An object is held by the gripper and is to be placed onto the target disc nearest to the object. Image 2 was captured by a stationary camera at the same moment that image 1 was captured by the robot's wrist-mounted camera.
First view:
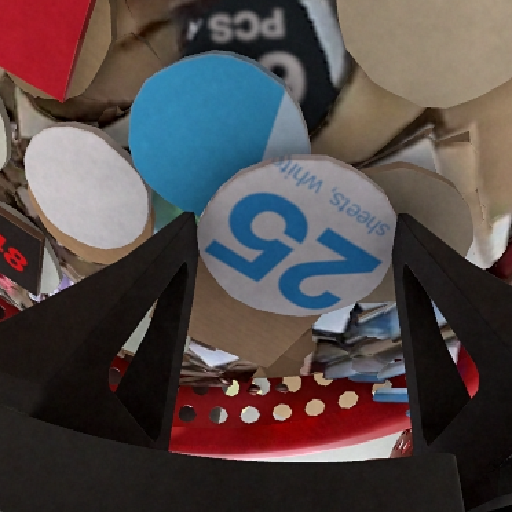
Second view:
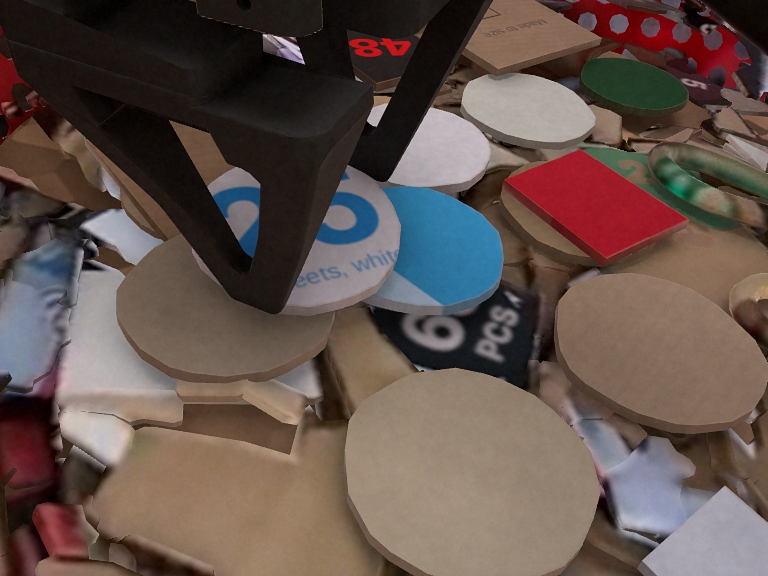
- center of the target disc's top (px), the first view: (386, 246)
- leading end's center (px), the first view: (297, 241)
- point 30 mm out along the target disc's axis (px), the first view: (395, 322)
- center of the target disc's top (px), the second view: (229, 294)
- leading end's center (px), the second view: (299, 232)
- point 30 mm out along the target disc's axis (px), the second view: (226, 200)
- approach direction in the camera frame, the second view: [-0.11, 0.73, 0.67]
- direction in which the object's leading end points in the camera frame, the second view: [-0.15, 0.64, 0.75]
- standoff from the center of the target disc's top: 4 mm
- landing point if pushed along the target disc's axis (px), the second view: (298, 243)
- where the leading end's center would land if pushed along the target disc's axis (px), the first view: (298, 232)

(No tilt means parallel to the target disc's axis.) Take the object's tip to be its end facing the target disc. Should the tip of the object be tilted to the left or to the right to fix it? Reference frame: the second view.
The tip should be tilted to the right.

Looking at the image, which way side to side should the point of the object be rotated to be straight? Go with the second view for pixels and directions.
Right

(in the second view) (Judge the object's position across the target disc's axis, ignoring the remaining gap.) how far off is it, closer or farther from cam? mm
farther, 21 mm

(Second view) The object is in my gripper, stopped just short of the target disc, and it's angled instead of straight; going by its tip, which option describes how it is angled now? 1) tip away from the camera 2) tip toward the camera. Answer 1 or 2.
1
